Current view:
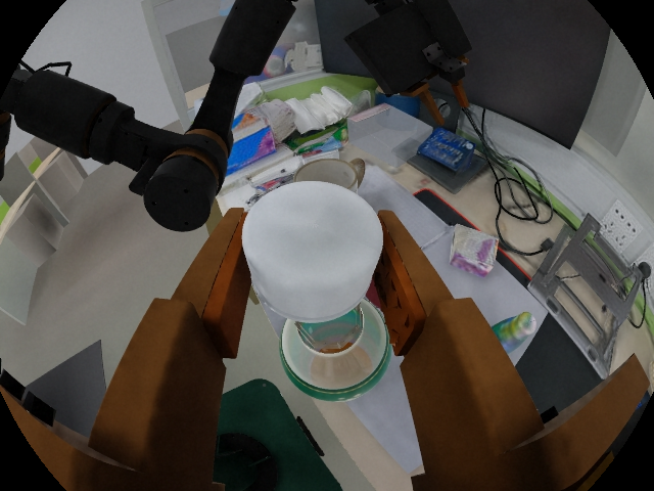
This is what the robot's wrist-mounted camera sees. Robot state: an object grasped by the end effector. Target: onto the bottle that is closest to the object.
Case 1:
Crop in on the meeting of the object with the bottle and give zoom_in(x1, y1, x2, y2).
zoom_in(190, 170, 400, 380)
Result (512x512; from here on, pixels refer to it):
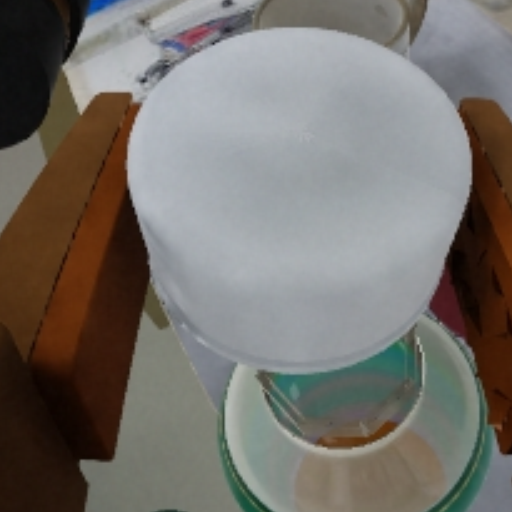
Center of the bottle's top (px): x=336, y=350
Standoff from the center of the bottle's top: 32 mm
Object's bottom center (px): x=296, y=234
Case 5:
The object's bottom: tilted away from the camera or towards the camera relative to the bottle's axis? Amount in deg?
Away, 2.0 degrees
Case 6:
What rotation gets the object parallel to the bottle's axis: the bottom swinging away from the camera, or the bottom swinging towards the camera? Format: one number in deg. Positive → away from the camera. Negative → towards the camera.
-2.0
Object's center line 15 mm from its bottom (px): x=300, y=139
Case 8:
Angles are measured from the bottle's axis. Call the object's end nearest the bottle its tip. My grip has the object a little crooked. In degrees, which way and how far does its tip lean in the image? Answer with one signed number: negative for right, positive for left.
8.4°
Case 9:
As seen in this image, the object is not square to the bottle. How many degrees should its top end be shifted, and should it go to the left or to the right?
8.4 degrees, to the left
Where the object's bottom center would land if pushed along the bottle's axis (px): x=324, y=347
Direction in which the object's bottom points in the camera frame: [-0.07, 0.59, 0.80]
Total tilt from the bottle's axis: 8.7 degrees
